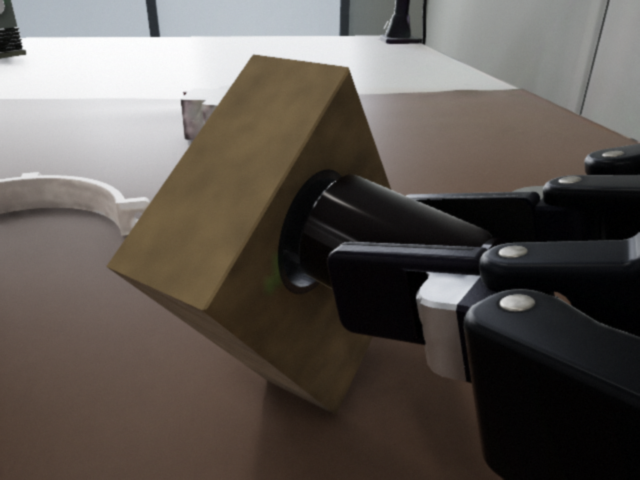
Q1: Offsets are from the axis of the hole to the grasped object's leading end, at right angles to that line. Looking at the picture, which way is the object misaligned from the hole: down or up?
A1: Up

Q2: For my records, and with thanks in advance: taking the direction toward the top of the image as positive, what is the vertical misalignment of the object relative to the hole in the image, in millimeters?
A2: +3.2 mm

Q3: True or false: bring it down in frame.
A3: True

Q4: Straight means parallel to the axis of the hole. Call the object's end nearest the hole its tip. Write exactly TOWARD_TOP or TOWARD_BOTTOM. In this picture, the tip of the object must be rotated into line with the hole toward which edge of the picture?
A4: TOWARD_BOTTOM

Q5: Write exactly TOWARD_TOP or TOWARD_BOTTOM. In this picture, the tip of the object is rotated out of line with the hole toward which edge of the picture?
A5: TOWARD_TOP
